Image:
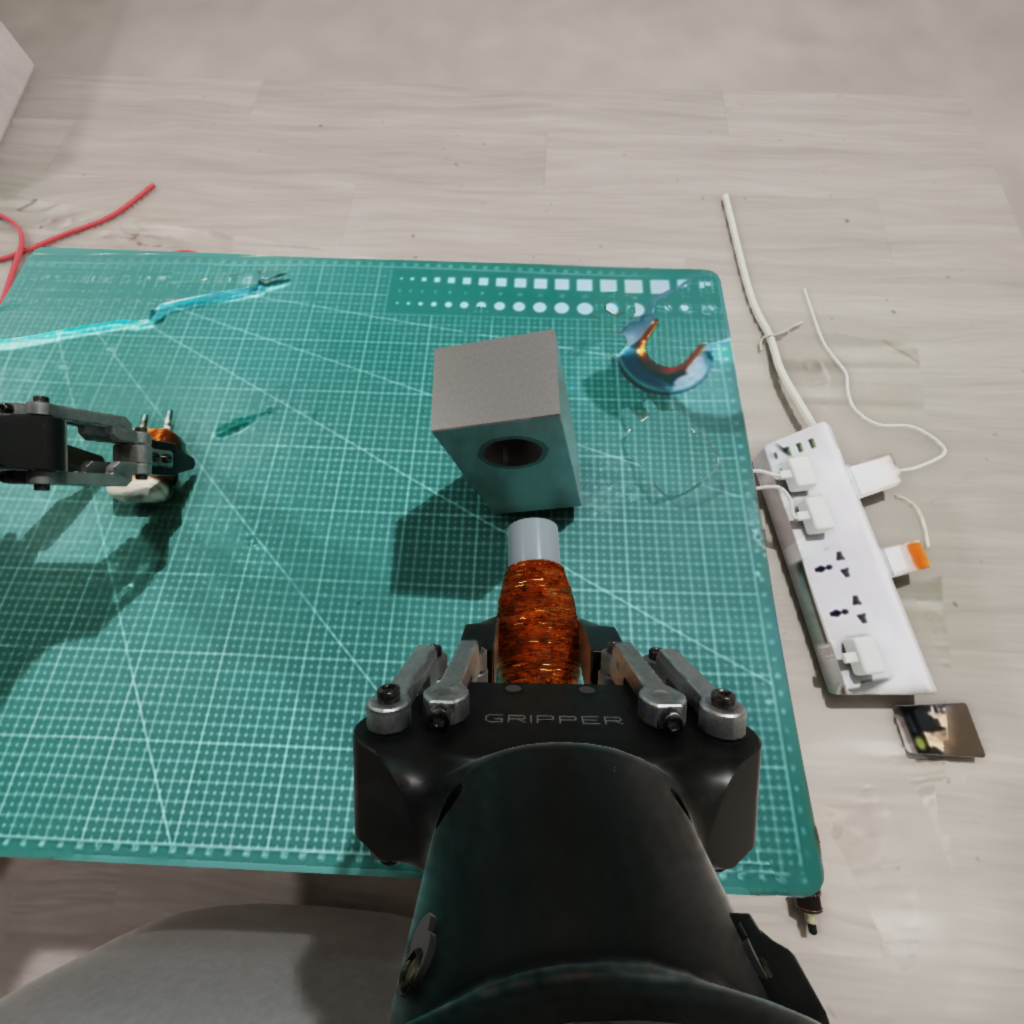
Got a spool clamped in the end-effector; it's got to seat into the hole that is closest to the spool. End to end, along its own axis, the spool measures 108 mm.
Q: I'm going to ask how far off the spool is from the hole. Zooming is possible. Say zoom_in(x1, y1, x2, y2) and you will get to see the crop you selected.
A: zoom_in(390, 380, 720, 710)
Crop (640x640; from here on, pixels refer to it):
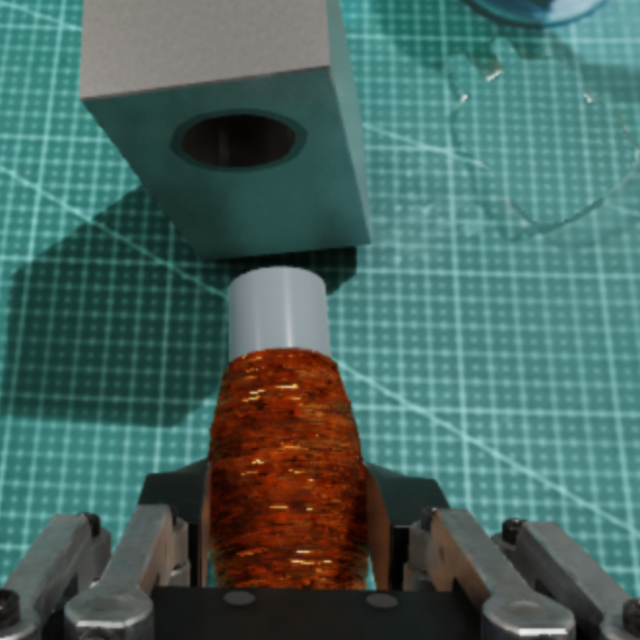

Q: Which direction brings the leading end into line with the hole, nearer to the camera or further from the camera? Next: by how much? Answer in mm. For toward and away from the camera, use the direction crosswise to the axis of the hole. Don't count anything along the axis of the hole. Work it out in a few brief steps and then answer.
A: Leading end at [276, 289], hole at [238, 142]
Gap along the axis ≈ 37.3 mm
Pushed straight in, it lands at [271, 157]
Its miss has a component of 16.5 px further from the camera
Scale that way ≈ 1.72 px/mm
Offset = 16.5 / 1.72 = 9.6 mm
Answer: Nearer, 9.6 mm

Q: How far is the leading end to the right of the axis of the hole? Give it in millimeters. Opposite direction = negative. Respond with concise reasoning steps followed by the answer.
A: Leading end at [276, 289], hole at [238, 142]
Gap along the axis ≈ 37.3 mm
Pushed straight in, it lands at [271, 157]
Its miss has a component of 32.6 px to the right
Scale that way ≈ 3.79 px/mm
Offset = 32.6 / 3.79 = 8.6 mm
Answer: 8.6

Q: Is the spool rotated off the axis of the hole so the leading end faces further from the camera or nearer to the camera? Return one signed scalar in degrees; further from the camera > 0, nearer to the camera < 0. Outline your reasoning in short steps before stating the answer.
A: If it were straight, the spool would be seen about 72° from end-on
It's seen about 63° from end-on
Its back end leans 72 - 63 = 9° nearer to the camera, so its leading end points further from the camera
Answer: 9
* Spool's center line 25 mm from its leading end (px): [280, 381]
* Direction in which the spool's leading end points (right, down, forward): [-0.02, -0.87, 0.48]
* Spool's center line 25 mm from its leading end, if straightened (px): [280, 386]
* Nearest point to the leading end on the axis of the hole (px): [241, 278]
